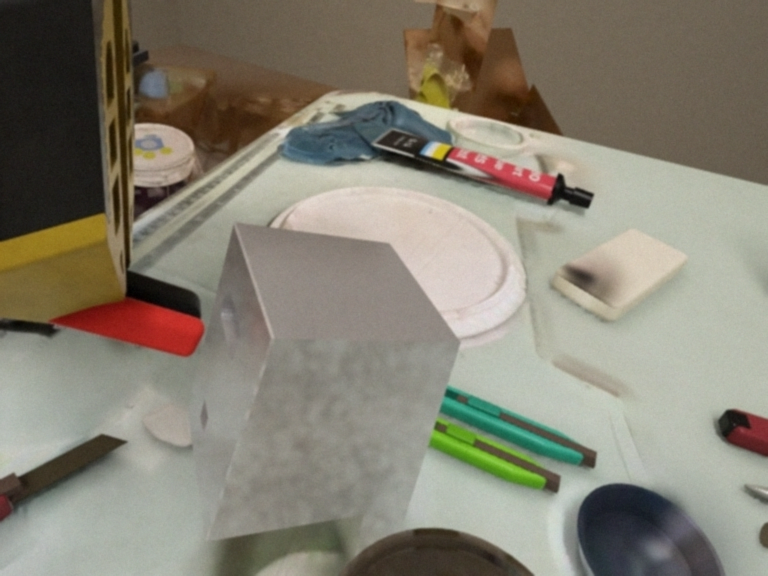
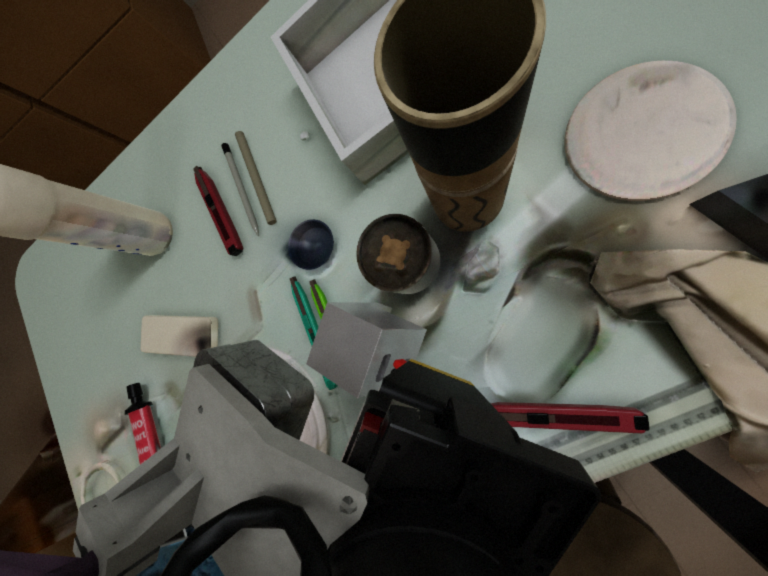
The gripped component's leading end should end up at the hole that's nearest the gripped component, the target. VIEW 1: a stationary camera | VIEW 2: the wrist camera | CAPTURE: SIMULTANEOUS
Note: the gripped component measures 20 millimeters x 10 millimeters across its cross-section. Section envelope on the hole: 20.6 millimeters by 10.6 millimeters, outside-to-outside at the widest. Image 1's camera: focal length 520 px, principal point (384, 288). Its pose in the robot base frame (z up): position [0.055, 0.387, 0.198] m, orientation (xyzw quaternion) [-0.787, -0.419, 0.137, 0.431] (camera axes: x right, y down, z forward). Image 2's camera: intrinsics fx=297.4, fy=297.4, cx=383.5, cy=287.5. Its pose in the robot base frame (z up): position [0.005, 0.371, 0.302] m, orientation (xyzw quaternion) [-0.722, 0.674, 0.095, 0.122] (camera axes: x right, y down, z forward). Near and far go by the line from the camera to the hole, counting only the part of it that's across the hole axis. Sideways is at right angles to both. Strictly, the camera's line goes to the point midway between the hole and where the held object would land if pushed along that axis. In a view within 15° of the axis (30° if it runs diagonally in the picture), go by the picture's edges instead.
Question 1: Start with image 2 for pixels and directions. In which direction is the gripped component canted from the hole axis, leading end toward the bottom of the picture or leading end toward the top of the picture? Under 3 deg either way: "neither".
up
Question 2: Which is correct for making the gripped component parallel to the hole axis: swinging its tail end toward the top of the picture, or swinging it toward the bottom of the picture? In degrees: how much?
up, 11 deg
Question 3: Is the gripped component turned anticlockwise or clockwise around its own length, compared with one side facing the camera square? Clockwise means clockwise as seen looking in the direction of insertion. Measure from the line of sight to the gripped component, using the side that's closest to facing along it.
anticlockwise
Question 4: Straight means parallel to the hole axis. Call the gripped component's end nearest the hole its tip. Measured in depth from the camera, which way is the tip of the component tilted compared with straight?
Away from the camera
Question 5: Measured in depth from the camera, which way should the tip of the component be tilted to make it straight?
Toward the camera
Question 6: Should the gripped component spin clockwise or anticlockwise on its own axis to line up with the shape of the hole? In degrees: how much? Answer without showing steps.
clockwise, 6 deg
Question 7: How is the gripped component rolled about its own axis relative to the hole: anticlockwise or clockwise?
anticlockwise
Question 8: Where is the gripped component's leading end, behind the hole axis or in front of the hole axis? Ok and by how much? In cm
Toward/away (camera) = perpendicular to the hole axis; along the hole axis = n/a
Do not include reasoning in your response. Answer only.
in front, 0.2 cm
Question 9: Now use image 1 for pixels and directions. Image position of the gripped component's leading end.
(198, 325)
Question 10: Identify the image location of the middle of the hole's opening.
(229, 322)
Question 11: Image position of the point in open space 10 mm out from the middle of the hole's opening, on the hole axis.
(190, 320)
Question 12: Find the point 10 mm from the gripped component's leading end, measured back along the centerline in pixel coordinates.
(158, 313)
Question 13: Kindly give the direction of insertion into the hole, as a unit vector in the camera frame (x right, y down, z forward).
[0.86, 0.07, 0.51]
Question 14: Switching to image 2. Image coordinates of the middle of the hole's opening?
(383, 368)
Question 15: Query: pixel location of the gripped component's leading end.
(393, 370)
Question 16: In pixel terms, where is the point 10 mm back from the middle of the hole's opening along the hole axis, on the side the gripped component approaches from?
(394, 374)
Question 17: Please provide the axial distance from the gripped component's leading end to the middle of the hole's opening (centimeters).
0.8 cm
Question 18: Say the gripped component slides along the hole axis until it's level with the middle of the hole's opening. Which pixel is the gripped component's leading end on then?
(383, 364)
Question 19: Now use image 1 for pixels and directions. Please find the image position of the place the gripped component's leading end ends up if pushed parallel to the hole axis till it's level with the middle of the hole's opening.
(232, 326)
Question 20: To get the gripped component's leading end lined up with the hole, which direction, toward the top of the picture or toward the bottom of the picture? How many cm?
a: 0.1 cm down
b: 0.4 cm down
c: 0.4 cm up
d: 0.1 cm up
d
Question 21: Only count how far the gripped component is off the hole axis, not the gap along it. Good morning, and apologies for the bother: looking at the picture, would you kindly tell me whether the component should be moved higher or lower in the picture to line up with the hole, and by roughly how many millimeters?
Higher, by 1 mm
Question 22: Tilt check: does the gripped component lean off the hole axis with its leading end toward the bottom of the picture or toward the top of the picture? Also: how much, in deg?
down, 15 deg
